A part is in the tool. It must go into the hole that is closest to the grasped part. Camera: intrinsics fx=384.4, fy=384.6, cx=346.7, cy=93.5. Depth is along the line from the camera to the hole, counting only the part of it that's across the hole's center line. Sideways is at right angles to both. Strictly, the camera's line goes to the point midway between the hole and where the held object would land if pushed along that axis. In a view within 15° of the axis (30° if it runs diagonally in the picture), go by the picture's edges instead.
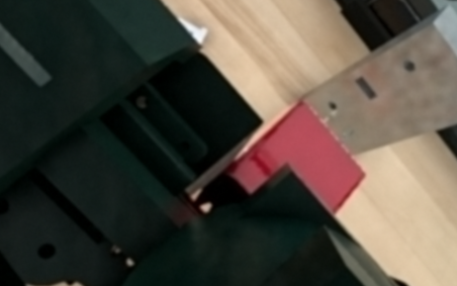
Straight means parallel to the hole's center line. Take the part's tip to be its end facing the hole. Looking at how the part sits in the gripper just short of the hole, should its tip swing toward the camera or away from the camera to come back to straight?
Its tip should swing 6° away from the camera.
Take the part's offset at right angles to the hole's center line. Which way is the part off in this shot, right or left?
It's off to the right.
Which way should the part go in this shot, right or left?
It should go left.
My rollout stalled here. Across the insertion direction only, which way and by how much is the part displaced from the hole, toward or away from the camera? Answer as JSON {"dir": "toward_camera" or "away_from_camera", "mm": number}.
{"dir": "toward_camera", "mm": 2.8}
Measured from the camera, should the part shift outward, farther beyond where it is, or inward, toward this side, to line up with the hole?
Outward
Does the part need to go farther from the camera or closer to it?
Farther from the camera, by 2.8 mm.
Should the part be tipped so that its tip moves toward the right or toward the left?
Its tip should move toward the left.
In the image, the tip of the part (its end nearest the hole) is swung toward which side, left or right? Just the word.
right
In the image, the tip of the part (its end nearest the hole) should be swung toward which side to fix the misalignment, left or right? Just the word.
left
